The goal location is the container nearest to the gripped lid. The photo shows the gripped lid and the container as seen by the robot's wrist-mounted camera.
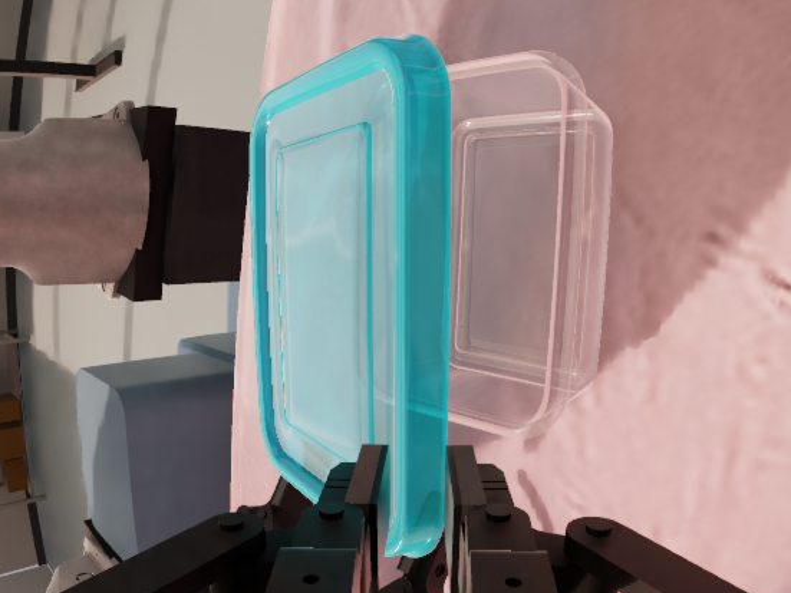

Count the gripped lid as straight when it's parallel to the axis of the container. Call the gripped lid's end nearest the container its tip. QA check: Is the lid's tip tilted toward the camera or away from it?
The tip is tilted 12.5° toward the camera.
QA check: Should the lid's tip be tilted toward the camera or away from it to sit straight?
The tip should be tilted 12.5° away from the camera.
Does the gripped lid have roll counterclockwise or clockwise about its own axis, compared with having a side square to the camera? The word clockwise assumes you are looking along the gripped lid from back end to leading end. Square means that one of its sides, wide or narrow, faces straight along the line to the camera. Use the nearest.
clockwise
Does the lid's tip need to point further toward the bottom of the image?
Yes
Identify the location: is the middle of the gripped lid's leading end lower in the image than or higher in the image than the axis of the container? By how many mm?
19 mm lower
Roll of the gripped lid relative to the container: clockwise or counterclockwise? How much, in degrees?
0.3 degrees clockwise
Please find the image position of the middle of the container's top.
(443, 239)
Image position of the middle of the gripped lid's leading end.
(340, 294)
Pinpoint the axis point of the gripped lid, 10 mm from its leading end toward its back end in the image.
(311, 297)
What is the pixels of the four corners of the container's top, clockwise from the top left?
(359, 84), (568, 45), (544, 446), (348, 392)
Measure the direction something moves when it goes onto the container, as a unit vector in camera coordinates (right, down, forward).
[0.70, -0.17, 0.70]
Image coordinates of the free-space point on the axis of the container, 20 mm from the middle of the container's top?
(405, 236)
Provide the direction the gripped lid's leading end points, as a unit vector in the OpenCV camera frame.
[0.84, -0.17, 0.52]
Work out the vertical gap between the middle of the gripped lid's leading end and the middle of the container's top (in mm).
51
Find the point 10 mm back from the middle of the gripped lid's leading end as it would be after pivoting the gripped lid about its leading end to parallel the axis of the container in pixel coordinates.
(315, 295)
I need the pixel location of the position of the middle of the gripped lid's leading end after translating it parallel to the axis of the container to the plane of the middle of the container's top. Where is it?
(448, 291)
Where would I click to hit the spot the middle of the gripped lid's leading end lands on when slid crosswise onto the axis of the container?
(334, 232)
